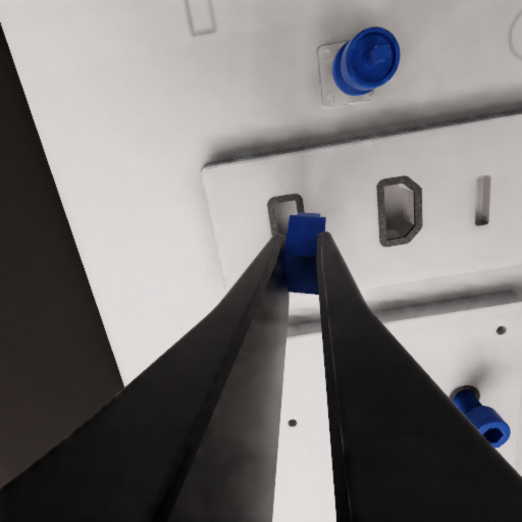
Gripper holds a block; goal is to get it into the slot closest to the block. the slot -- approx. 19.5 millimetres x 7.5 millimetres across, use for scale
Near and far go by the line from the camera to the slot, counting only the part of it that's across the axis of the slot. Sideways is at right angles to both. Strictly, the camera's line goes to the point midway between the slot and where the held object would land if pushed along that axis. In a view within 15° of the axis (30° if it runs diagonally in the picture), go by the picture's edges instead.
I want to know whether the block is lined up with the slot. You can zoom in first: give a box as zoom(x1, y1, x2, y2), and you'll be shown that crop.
zoom(260, 180, 370, 290)
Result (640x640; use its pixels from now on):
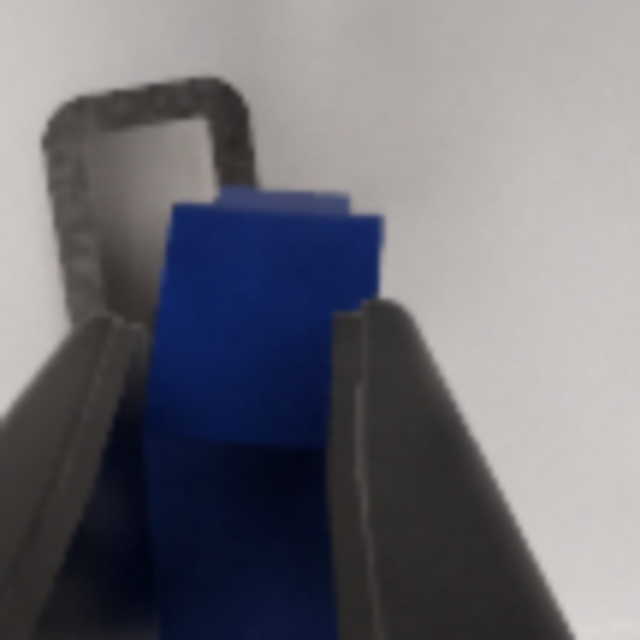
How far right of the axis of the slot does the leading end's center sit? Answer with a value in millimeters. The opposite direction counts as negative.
4
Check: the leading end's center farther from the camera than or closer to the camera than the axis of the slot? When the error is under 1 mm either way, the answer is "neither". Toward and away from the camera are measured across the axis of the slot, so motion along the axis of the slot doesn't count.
Farther
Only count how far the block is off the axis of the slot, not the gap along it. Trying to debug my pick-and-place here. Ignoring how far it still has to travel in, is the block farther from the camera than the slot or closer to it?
Farther
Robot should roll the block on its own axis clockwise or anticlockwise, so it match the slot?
anticlockwise
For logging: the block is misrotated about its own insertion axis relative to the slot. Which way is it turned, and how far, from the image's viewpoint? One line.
clockwise 11 degrees
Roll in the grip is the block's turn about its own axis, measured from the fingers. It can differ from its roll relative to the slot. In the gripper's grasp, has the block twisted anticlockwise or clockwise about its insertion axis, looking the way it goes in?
Clockwise
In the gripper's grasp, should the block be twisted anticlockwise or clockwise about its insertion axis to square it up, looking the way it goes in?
Anticlockwise
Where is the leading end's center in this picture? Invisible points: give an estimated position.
(272, 363)
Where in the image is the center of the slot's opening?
(168, 292)
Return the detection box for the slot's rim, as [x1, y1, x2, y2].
[78, 113, 252, 461]
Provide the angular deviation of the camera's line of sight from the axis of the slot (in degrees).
15°
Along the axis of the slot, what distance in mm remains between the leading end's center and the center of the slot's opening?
12 mm
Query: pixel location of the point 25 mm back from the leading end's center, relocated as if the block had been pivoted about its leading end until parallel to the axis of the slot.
(354, 533)
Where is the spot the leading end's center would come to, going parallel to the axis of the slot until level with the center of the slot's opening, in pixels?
(242, 302)
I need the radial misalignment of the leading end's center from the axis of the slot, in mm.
4 mm
